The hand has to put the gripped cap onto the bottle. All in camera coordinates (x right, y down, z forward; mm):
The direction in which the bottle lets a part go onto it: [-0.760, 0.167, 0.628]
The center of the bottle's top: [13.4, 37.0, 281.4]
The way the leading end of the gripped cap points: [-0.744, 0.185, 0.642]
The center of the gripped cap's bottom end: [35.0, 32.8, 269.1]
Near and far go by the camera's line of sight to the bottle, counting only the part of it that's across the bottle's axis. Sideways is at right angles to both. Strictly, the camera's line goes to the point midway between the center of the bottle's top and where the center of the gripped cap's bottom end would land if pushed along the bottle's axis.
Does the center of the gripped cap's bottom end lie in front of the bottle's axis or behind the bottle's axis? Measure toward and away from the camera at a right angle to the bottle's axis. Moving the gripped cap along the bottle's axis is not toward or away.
behind

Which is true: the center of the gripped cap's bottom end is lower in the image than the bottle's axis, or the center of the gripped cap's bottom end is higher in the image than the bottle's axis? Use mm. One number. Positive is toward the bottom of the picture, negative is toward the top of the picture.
0

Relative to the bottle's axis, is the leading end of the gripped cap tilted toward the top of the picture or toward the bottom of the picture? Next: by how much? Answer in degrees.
1 degree down

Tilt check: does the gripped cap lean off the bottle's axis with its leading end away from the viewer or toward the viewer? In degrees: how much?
1 degree away
